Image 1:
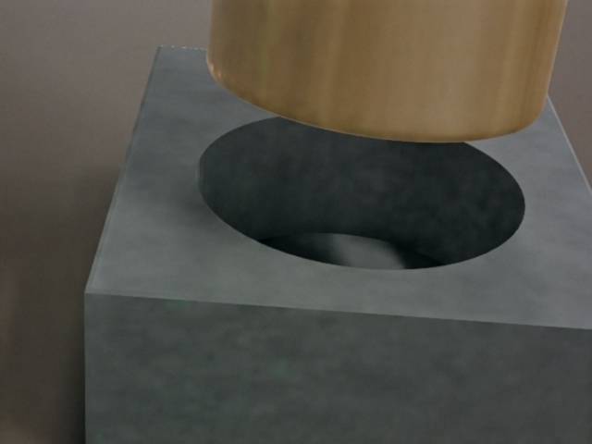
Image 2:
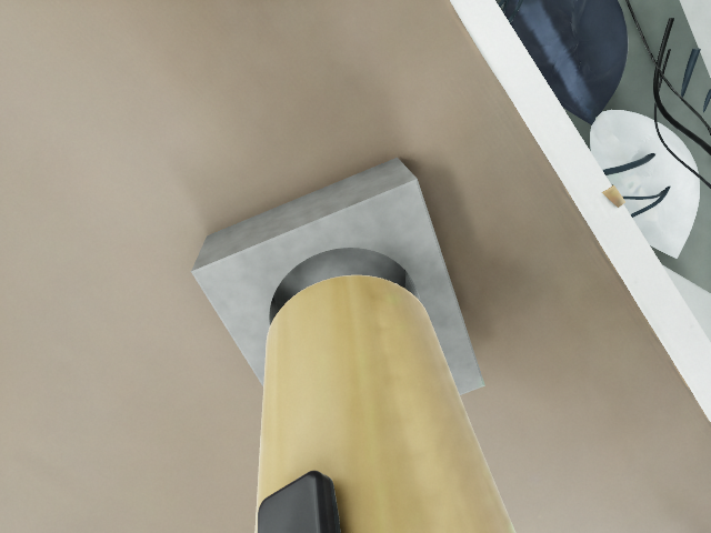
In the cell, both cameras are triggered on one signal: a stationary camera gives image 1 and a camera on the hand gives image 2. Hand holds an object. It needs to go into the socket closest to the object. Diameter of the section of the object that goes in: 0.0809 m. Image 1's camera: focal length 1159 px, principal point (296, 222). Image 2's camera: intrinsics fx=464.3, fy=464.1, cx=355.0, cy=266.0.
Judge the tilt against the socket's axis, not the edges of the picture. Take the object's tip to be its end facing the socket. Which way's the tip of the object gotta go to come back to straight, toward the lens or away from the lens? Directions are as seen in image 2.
Away
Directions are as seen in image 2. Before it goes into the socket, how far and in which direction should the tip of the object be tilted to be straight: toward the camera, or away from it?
7° away from the camera
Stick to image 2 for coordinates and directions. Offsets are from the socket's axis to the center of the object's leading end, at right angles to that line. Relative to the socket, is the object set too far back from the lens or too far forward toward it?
Too far forward toward the lens, 3.9 mm.
